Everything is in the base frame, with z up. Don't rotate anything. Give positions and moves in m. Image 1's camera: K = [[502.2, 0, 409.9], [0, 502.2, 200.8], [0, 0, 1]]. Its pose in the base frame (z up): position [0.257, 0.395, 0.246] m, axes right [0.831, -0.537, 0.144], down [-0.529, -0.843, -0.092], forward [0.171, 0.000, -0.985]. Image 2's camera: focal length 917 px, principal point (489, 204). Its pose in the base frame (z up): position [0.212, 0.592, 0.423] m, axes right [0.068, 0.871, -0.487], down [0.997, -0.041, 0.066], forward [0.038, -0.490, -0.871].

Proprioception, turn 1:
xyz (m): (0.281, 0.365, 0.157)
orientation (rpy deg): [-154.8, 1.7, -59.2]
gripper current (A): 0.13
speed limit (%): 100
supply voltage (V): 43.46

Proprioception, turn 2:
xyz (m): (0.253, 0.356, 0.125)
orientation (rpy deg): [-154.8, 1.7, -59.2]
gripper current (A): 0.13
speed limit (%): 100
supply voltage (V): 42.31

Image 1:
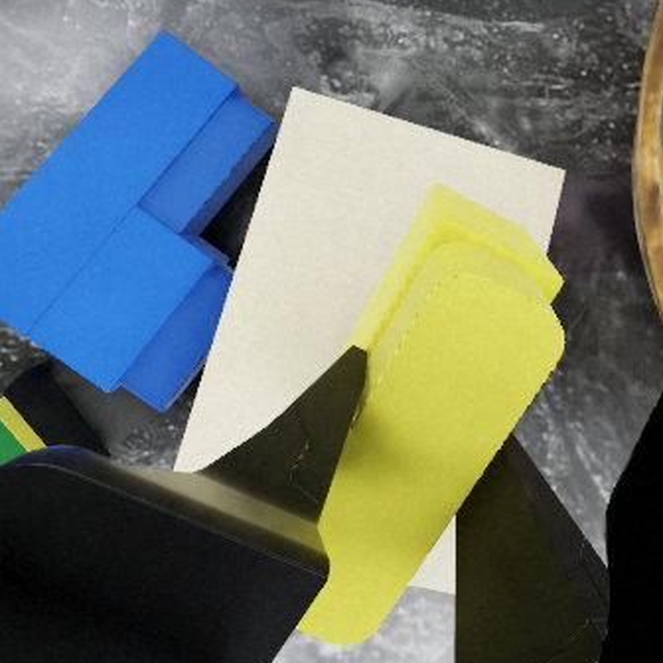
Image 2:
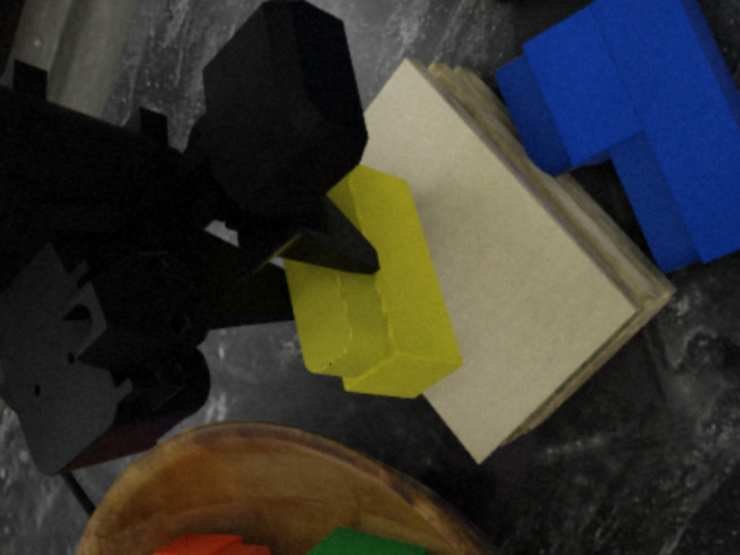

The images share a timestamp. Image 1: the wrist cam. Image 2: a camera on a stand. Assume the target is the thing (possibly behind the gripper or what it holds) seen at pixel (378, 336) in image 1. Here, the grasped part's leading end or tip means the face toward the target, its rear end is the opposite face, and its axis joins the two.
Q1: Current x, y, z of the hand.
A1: (0.253, 0.356, 0.125)
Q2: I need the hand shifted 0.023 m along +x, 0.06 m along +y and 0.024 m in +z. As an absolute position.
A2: (0.276, 0.416, 0.149)
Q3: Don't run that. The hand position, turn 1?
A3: (0.281, 0.365, 0.157)
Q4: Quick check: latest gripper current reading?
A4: 0.13 A
